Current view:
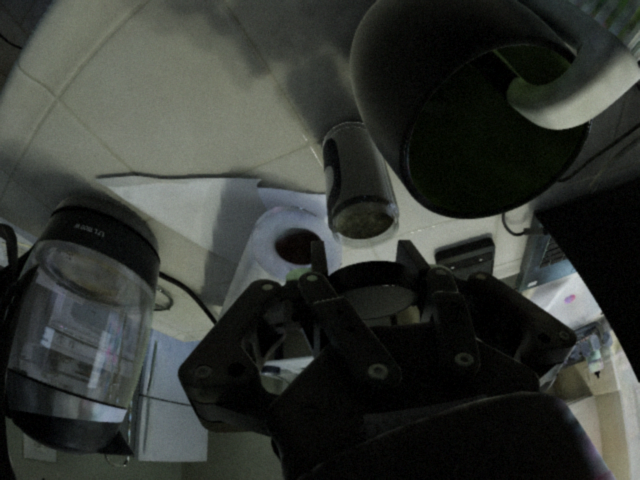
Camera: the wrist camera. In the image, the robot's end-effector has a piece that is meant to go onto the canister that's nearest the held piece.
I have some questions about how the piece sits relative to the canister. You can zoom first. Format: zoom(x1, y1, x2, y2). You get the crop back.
zoom(280, 130, 460, 310)
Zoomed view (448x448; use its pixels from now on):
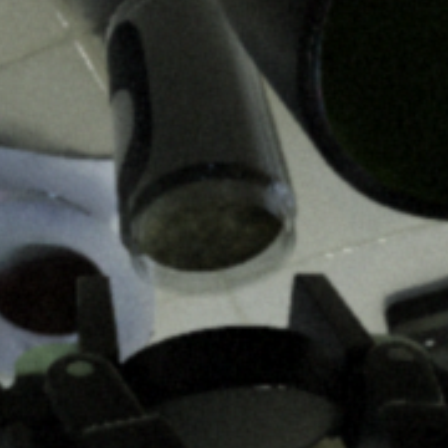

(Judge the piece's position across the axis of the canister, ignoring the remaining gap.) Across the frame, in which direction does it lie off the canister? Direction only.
left

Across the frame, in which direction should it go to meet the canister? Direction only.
right

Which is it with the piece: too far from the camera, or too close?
Too close to the camera, 8 mm.

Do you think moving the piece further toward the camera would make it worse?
Yes

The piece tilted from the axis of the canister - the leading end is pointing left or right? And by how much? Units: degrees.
Right, 0.4°
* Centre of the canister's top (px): (211, 233)
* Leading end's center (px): (220, 381)
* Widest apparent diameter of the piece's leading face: 225 px
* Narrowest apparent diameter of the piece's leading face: 97 px
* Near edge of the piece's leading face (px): (211, 326)
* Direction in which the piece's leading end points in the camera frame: [-0.03, -0.83, 0.56]
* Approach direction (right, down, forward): [-0.04, -0.82, 0.58]
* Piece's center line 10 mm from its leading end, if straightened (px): (226, 427)
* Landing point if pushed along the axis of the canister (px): (196, 213)
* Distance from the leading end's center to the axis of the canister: 8 mm
